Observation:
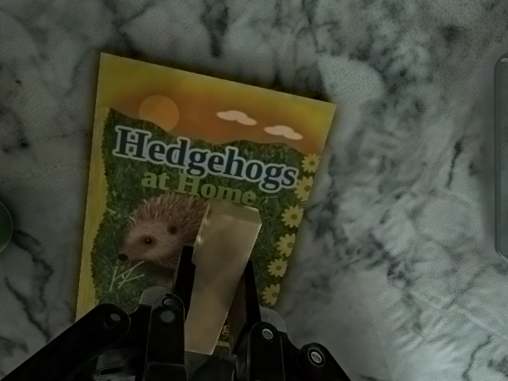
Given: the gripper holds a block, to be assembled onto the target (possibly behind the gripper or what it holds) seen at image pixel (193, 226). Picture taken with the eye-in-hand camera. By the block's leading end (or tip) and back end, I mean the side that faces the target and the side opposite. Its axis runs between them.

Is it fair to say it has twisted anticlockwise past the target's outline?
No
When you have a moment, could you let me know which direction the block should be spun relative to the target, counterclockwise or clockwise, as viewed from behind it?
Counterclockwise
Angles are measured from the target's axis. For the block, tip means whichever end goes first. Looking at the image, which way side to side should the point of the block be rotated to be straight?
Right
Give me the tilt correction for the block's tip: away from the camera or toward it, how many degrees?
Toward the camera, 4°
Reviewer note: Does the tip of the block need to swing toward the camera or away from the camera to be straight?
The tip needs to swing 4° toward the camera.
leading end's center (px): [211, 266]
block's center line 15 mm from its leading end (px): [211, 287]
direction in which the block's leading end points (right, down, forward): [-0.09, -0.23, 0.97]
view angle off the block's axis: 36°
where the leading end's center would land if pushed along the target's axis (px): [214, 227]
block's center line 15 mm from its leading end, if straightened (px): [209, 289]
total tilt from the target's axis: 4°
